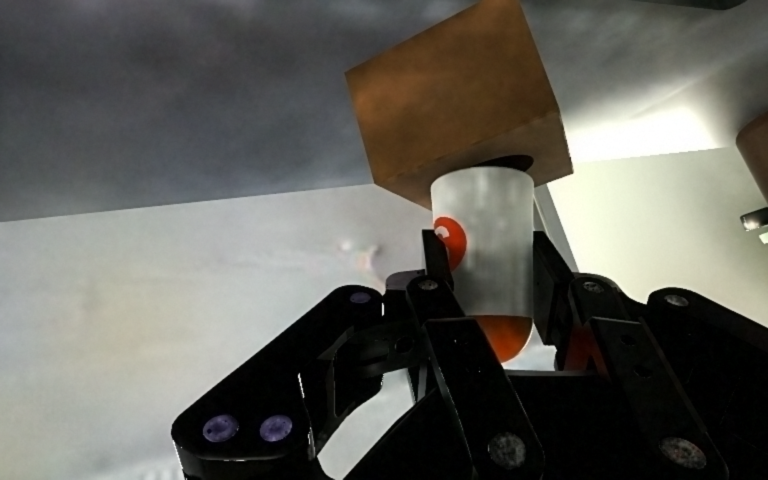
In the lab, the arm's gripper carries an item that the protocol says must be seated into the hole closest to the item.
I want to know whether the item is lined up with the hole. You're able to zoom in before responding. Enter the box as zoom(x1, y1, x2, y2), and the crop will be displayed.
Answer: zoom(340, 50, 630, 340)
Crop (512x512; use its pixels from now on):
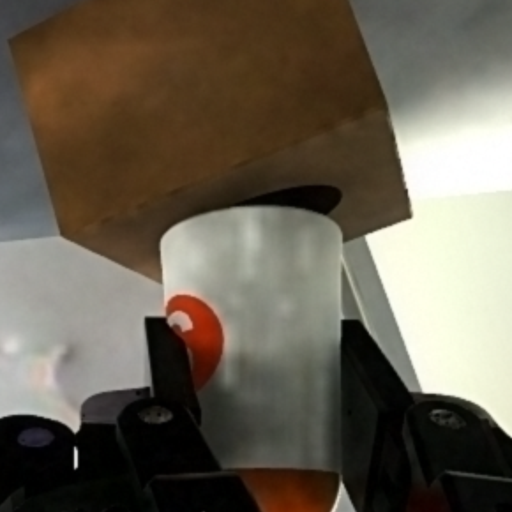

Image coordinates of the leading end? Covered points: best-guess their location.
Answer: x=249, y=238

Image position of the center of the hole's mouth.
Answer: x=255, y=225

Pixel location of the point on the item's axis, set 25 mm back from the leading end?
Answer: x=253, y=363

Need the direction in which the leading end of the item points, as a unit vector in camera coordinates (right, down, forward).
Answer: [0.01, -0.97, 0.25]

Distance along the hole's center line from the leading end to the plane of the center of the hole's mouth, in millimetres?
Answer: 5 mm

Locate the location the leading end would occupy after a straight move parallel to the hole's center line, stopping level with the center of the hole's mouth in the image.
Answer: x=241, y=216

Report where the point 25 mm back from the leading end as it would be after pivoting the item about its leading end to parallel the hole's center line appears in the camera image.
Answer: x=288, y=360

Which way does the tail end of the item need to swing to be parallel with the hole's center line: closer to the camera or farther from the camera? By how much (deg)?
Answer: 6 deg farther

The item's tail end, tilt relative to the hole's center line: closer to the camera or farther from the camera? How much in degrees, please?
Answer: 6 deg closer

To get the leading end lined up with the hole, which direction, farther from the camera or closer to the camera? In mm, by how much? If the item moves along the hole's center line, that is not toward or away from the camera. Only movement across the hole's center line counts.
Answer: 9 mm farther

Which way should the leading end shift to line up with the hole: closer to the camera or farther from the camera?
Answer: Farther

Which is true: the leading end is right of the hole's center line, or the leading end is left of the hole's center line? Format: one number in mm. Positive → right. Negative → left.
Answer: -2

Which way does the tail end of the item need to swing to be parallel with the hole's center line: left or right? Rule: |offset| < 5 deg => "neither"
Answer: Right

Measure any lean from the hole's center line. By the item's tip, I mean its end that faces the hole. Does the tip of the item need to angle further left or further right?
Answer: Further left
